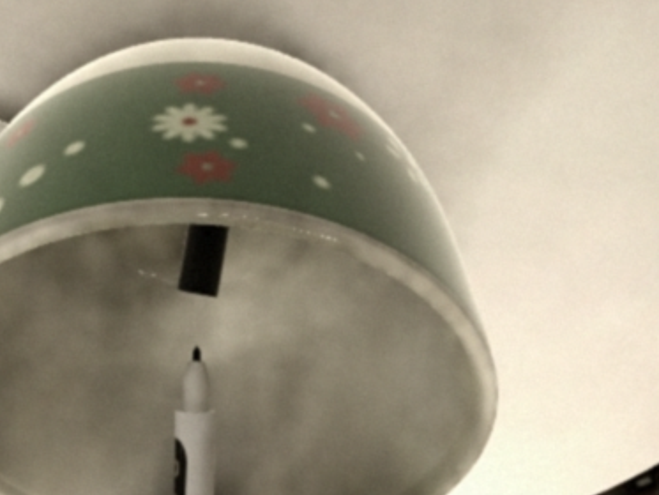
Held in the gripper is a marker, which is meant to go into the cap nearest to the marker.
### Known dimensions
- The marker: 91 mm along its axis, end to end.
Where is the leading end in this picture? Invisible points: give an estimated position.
(196,344)
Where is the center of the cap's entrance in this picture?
(196,294)
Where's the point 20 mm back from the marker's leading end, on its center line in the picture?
(195,427)
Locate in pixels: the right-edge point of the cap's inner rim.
(212,297)
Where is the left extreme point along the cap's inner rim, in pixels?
(181,291)
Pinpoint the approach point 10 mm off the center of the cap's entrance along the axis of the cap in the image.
(189,334)
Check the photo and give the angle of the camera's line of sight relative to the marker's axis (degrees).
89
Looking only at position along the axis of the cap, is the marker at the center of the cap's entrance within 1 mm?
No
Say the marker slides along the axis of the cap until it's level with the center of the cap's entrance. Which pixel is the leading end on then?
(205,295)
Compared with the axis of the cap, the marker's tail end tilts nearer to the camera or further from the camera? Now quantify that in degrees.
4° nearer
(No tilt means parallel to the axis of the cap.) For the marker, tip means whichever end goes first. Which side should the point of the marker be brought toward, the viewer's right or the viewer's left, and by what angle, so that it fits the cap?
The viewer's right, 10°
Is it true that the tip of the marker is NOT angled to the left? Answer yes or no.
no
